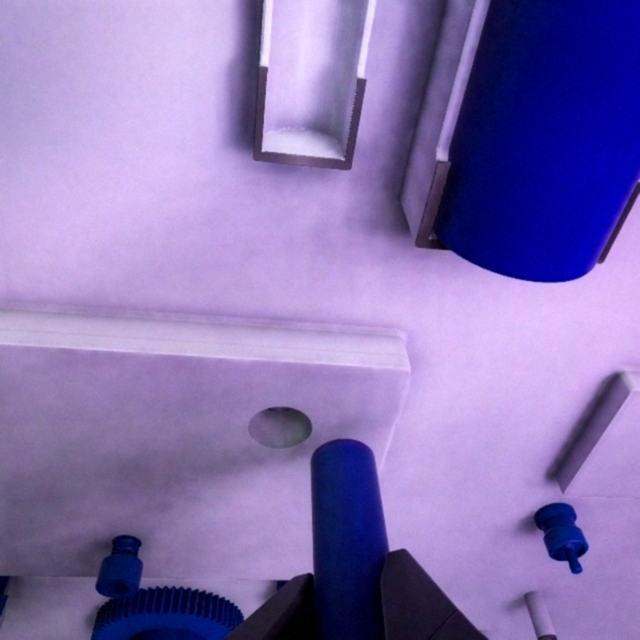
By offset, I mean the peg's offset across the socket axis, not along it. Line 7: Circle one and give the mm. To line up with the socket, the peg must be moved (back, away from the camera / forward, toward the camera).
Back, away from the camera, 1.8 mm
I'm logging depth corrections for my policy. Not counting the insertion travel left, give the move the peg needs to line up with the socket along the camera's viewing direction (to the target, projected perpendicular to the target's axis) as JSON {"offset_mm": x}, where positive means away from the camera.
{"offset_mm": 1.8}
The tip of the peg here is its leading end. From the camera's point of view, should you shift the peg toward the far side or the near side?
The far side
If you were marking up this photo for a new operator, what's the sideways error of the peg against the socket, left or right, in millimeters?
Right, 15.6 mm
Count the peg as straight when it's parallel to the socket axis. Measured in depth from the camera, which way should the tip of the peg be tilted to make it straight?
Toward the camera
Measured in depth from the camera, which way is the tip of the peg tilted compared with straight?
Away from the camera
